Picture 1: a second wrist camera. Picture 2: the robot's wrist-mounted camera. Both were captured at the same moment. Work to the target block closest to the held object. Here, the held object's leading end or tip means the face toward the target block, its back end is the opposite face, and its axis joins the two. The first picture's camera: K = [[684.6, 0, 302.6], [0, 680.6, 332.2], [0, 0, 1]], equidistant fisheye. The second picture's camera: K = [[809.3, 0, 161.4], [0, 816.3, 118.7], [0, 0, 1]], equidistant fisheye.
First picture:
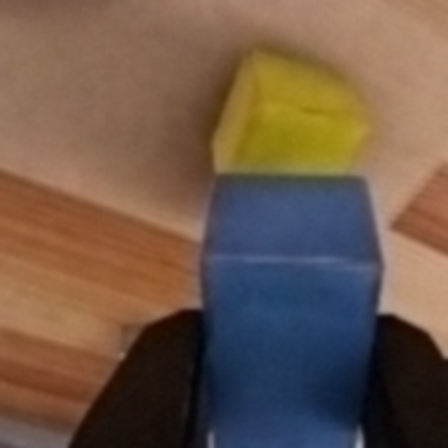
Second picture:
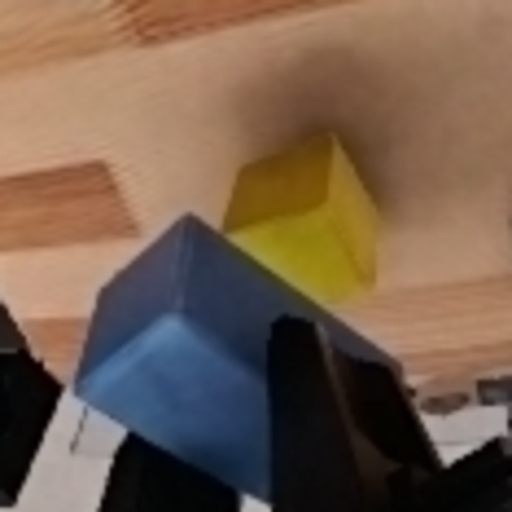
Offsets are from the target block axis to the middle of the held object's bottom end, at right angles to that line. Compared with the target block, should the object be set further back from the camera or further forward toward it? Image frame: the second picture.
Further back
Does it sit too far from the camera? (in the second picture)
No.
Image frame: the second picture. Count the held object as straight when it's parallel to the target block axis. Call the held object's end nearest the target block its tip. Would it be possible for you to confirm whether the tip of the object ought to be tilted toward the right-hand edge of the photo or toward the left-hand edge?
It ought to be tilted toward the right-hand edge.
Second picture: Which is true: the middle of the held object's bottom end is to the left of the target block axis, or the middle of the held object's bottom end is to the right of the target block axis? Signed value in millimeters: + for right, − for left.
-6.0
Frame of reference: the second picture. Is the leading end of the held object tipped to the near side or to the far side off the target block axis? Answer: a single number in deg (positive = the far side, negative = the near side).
5
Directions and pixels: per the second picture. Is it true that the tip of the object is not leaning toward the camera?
Yes
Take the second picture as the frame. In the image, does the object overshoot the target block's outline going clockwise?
No.
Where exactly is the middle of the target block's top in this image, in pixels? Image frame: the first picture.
(295, 163)
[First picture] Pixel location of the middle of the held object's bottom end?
(286, 294)
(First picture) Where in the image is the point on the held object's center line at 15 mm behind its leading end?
(286, 342)
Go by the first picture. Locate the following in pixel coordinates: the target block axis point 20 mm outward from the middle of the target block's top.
(309, 212)
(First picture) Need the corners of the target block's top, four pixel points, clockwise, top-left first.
(260, 93), (376, 127), (325, 225), (217, 201)
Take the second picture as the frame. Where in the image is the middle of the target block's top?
(296, 267)
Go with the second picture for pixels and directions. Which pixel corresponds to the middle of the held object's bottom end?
(256, 329)
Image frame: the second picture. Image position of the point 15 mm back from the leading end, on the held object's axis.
(253, 385)
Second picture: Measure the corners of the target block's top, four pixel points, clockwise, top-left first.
(214, 238), (323, 204), (376, 294), (272, 321)
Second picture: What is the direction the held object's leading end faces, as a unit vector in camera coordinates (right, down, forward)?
[0.12, -0.51, 0.85]
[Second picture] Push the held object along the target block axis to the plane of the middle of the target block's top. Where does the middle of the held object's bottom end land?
(279, 224)
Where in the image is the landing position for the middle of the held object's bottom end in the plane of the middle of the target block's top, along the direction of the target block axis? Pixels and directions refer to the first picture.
(266, 206)
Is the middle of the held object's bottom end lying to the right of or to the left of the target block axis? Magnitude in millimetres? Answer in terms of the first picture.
Left, 9.3 mm
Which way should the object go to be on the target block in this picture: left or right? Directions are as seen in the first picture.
right
